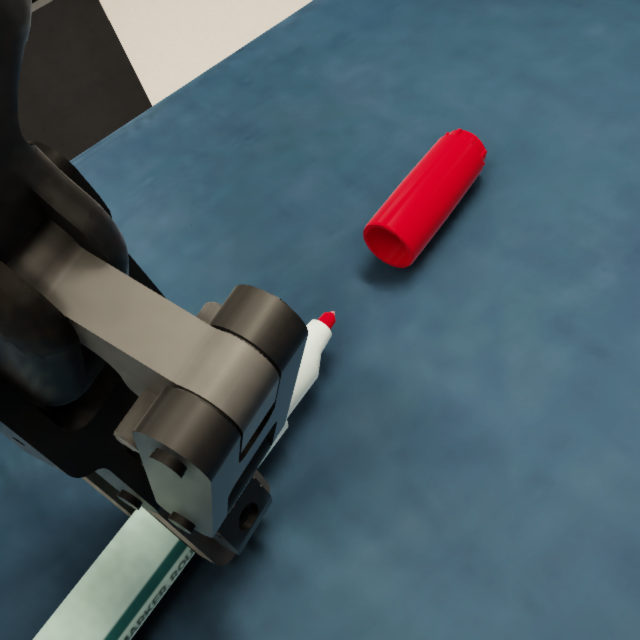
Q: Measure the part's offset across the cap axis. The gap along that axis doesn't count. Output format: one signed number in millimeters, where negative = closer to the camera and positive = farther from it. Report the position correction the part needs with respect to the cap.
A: 2

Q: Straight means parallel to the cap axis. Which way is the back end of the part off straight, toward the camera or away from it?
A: Toward the camera, by 2°.

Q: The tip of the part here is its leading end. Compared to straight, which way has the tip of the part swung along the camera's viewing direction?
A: Away from the camera
